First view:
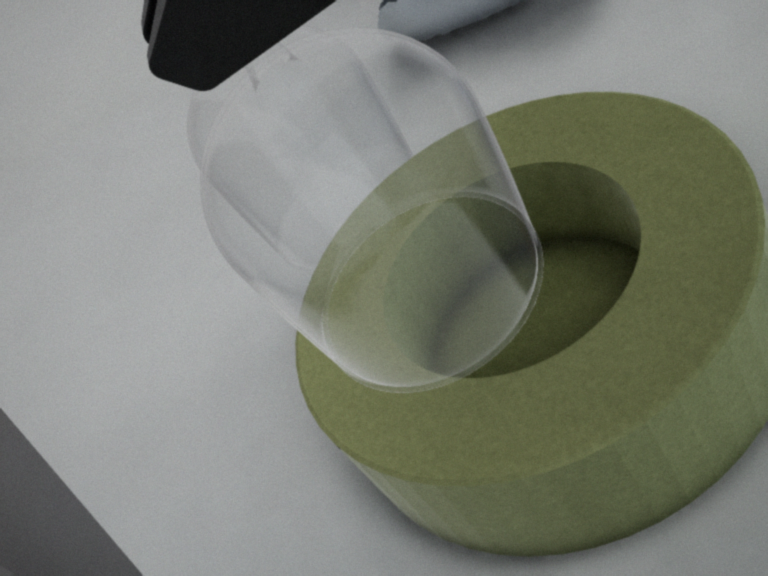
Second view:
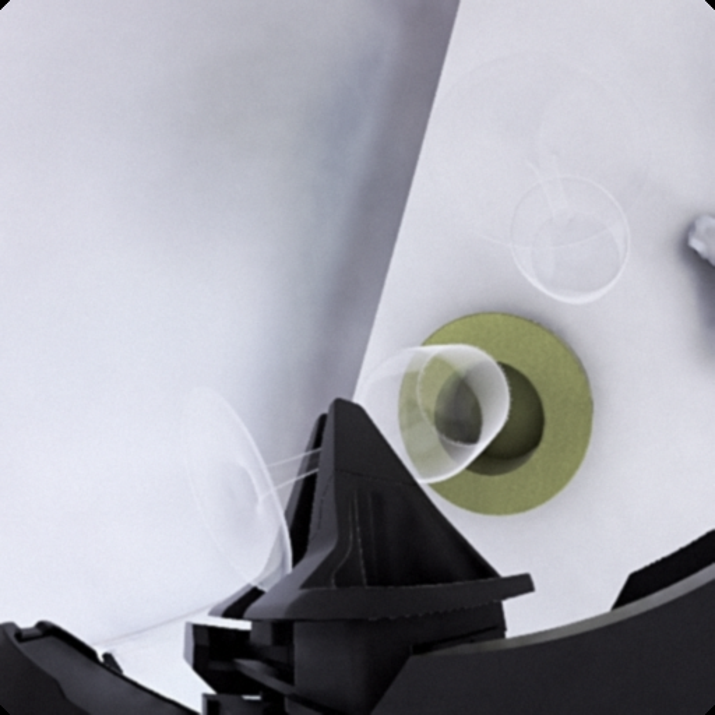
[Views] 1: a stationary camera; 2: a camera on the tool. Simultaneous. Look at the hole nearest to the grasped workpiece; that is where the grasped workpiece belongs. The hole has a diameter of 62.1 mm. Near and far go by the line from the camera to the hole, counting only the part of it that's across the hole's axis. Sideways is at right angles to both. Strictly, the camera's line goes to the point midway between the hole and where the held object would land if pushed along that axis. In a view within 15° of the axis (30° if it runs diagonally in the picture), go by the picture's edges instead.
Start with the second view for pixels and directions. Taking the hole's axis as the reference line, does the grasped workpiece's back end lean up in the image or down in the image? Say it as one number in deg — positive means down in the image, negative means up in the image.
1.6
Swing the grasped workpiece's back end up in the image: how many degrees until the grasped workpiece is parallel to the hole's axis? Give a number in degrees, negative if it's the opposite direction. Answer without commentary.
1.6
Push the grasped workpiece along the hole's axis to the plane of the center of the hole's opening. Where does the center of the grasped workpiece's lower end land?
(466, 394)
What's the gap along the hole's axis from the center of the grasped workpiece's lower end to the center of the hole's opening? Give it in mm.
5.3 mm
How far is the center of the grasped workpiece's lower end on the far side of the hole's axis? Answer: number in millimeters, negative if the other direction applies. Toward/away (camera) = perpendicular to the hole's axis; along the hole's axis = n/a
3.8
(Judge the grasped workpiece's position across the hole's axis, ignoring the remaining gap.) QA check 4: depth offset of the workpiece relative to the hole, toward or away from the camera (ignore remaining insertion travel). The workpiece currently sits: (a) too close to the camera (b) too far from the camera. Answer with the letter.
b
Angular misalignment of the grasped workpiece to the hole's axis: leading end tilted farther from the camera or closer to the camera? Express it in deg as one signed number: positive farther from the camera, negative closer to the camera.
-5.4
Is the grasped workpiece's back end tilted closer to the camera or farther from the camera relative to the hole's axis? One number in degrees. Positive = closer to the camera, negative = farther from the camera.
-5.4
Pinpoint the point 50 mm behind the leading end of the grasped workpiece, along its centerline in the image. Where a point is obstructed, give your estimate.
(408, 421)
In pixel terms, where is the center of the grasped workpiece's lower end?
(462, 395)
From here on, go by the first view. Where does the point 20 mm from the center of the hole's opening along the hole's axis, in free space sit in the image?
(469, 204)
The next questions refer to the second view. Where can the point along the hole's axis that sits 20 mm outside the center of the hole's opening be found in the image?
(473, 428)
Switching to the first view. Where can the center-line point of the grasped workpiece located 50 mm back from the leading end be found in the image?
(324, 142)
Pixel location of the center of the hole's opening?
(504, 262)
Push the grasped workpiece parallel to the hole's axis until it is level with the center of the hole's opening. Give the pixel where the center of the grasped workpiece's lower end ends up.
(439, 302)
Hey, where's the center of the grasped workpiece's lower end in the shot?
(429, 288)
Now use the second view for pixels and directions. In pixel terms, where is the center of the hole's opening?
(486, 419)
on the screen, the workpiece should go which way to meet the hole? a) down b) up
a
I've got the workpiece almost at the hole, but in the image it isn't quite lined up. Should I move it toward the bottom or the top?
bottom
